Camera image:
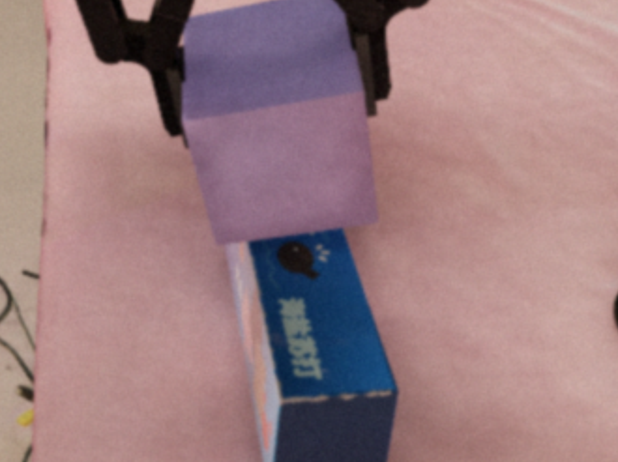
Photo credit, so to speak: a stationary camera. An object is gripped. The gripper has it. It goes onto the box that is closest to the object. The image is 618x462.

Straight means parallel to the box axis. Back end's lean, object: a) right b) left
b
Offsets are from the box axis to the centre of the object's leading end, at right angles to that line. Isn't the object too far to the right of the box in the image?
No
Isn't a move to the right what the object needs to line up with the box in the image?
Yes
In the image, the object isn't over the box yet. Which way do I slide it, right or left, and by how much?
Right, 3 mm
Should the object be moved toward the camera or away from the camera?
toward the camera
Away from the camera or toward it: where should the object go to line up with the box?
Toward it
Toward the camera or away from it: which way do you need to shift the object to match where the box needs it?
Toward
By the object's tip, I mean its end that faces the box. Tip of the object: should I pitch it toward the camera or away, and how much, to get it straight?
Toward, 12°
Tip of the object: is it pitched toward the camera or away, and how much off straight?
Away, 12°
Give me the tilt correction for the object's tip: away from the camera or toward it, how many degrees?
Toward the camera, 12°
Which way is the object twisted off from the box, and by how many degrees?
Clockwise, 6°
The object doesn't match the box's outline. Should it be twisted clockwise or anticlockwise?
anticlockwise
